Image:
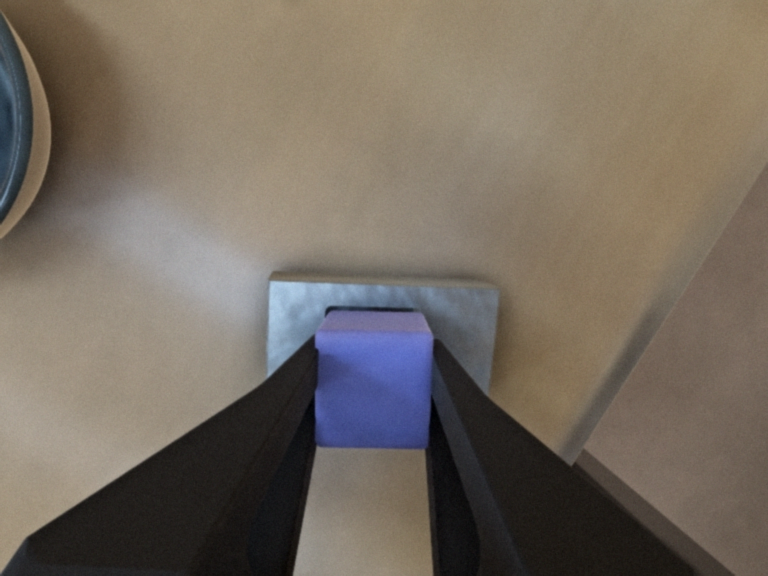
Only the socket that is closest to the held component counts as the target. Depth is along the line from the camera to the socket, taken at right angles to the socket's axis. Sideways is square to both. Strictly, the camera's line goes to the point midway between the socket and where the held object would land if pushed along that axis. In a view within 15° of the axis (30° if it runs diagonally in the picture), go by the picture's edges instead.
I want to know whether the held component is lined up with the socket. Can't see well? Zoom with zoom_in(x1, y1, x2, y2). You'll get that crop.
zoom_in(270, 260, 440, 430)
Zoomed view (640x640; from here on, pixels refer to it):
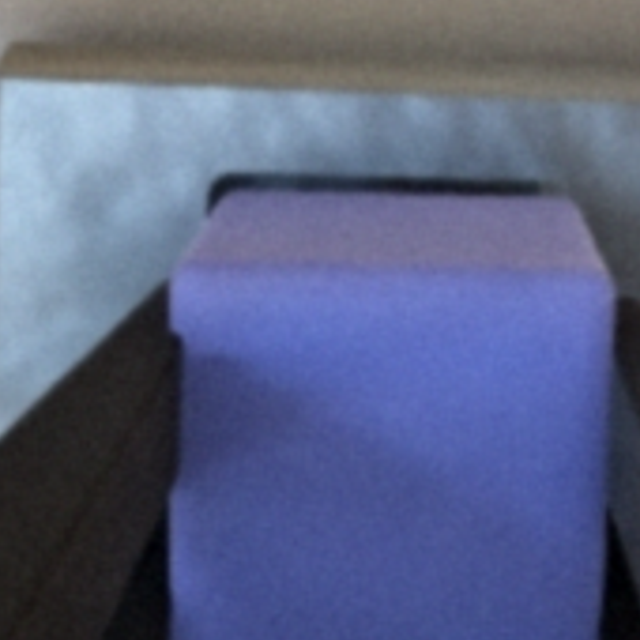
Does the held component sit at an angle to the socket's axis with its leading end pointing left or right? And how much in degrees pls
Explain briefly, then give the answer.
Leading end at (395, 374)
20 mm back along its center line: (389, 464)
If it were straight, that would be at (439, 471)
The difference has a component of 42.9 px left
At about 14.76 px/mm, that's 42.9 / 14.76 = 2.9 mm
Its tail end leans asin(2.9 / 20) = 8° that way, so its leading end points right
So: right, 8 degrees
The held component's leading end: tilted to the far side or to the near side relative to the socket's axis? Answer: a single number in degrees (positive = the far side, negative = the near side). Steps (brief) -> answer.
Leading end at (395, 374)
20 mm back along its center line: (389, 464)
If it were straight, that would be at (439, 471)
The difference has a component of 25.2 px to the near side
At about 13.66 px/mm, that's 25.2 / 13.66 = 1.8 mm
Its tail end leans asin(1.8 / 20) = 5° that way, so its leading end points to the far side
So: +5
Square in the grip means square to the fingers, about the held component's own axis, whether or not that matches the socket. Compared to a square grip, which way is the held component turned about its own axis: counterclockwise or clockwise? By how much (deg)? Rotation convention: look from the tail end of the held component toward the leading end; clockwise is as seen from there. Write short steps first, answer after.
Across its leading end, its midline runs from (218, 370) to (572, 378)
Square in the fingers, that would run from (219, 364) to (571, 384)
So it's rolled about 2° counterclockwise
So: counterclockwise, 2 degrees
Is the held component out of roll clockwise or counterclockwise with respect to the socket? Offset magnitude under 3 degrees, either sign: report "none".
none
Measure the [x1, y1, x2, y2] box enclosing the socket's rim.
[191, 171, 575, 548]
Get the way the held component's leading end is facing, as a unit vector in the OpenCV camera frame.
[0.00, -0.14, 0.99]
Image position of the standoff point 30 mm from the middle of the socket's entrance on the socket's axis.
(451, 516)
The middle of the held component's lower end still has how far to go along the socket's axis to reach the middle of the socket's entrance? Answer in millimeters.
3.2 mm
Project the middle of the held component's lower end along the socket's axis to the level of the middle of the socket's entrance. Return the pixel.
(389, 361)
